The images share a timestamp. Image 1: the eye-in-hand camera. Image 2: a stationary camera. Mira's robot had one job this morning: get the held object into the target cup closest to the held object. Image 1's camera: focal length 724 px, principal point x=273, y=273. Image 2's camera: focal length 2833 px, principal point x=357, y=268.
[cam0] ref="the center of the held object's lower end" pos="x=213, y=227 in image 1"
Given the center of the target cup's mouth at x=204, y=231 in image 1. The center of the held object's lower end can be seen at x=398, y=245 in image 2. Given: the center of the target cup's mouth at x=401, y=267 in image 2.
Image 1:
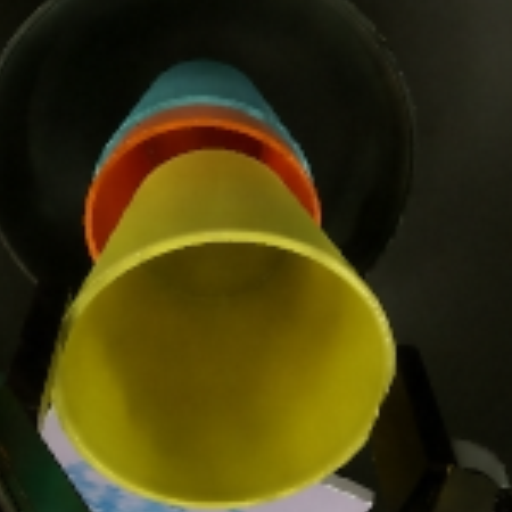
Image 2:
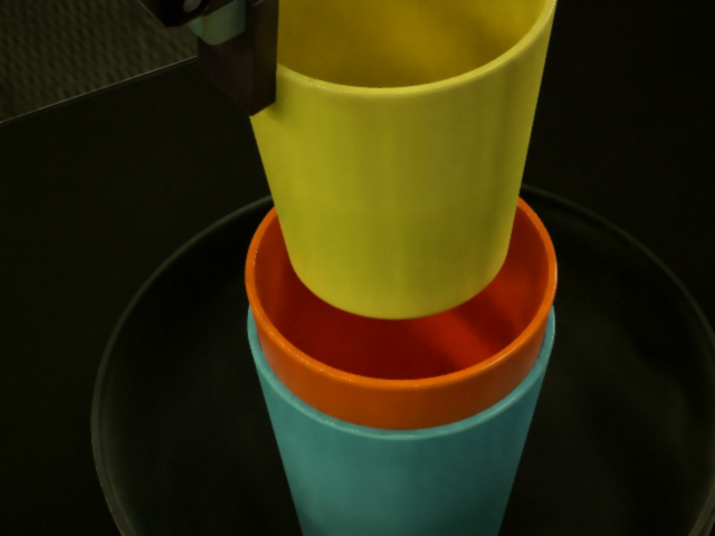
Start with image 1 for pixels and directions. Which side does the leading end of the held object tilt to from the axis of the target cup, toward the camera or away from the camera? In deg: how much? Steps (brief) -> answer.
Leading end at x=213, y=227
50 mm back along its center line: x=220, y=308
If it were straight, that would be at x=215, y=318
The difference has a component of 9.2 px toward the camera
At about 3.04 px/mm, that's 9.2 / 3.04 = 3.0 mm
Its rear end leans asin(3.0 / 50) = 3° that way, so its leading end points away from the camera
Answer: Away, 3°
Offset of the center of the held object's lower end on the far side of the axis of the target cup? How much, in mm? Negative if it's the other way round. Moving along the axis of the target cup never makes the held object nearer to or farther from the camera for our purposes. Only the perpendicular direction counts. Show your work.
Image 1: leading end at x=213, y=227, target cup at x=204, y=231
Image 2: leading end at x=398, y=245, target cup at x=401, y=267
Let g be the gap along the axis, d the offset away from image 1's camera, and s the offset to the right in image 1
s ≈ 2.9 mm
In image 1 it looks -1.1 mm out along the axis: 0.49 g + 0.87 d - 0.01 s = -1.1
In image 2 it looks 5.6 mm out along the axis: 0.68 g - 0.45 d + 0.59 s = 5.6
Solving: g = 3.6 mm, d = -3.2 mm
Answer: -3.2
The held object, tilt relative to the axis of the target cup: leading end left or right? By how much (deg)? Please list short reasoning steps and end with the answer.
Leading end at x=213, y=227
50 mm back along its center line: x=220, y=308
If it were straight, that would be at x=215, y=318
The difference has a component of 4.7 px right
At about 3.75 px/mm, that's 4.7 / 3.75 = 1.3 mm
Its rear end leans asin(1.3 / 50) = 1° that way, so its leading end points left
Answer: Left, 1°
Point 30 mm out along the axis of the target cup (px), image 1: x=204, y=280
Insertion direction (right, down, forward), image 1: [-0.08, -0.54, 0.84]
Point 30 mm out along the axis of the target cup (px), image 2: x=401, y=183
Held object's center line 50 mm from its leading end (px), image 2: x=392, y=93
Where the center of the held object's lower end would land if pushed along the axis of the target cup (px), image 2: x=398, y=255
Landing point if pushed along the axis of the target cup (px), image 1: x=213, y=222
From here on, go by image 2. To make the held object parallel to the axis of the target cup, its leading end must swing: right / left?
Left
